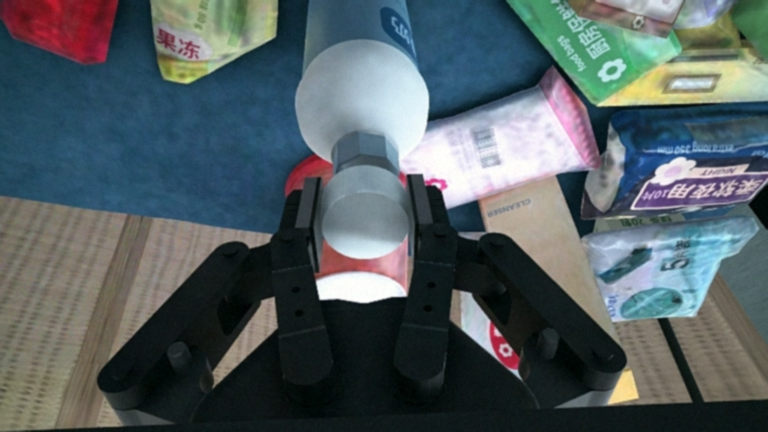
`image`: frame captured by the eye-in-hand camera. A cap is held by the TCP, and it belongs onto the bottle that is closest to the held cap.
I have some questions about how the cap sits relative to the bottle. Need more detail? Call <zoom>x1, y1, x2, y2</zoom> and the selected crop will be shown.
<zoom>330, 80, 500, 250</zoom>
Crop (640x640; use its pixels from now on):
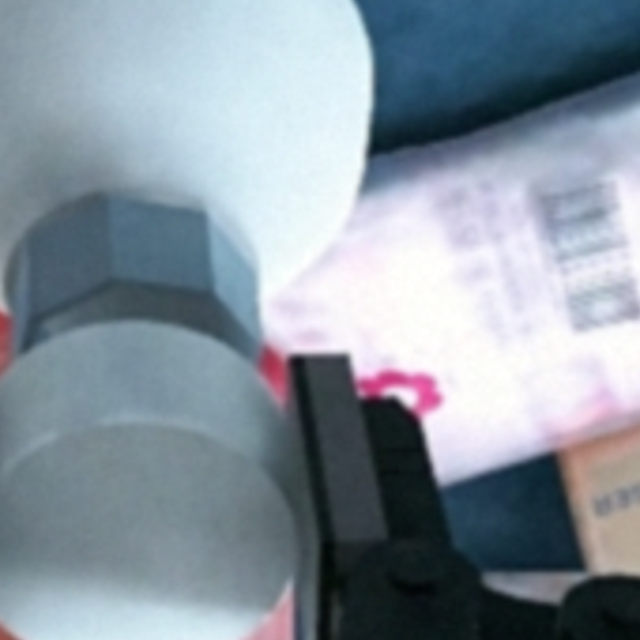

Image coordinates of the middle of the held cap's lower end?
(130, 457)

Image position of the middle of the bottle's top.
(137, 370)

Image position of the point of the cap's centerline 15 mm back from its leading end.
(133, 542)

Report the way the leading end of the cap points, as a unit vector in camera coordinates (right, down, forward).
[-0.05, -0.62, 0.78]

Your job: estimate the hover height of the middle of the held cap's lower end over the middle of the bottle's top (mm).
16.0 mm

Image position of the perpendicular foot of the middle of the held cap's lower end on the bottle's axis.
(142, 472)

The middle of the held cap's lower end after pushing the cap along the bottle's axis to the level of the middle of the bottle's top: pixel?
(125, 355)

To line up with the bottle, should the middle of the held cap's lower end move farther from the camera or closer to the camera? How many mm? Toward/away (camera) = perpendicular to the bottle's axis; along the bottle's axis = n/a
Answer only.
farther, 2.7 mm

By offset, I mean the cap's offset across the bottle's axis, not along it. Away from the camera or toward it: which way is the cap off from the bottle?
toward

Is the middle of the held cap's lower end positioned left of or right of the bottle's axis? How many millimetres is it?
left, 1.2 mm

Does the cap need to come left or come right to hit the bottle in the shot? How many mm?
Right, 1.2 mm

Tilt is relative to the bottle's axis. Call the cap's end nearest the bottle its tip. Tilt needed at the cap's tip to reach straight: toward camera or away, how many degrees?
Toward, 12.3°

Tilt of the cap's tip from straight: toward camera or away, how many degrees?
Away, 12.3°

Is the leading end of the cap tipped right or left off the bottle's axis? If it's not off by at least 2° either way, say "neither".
neither
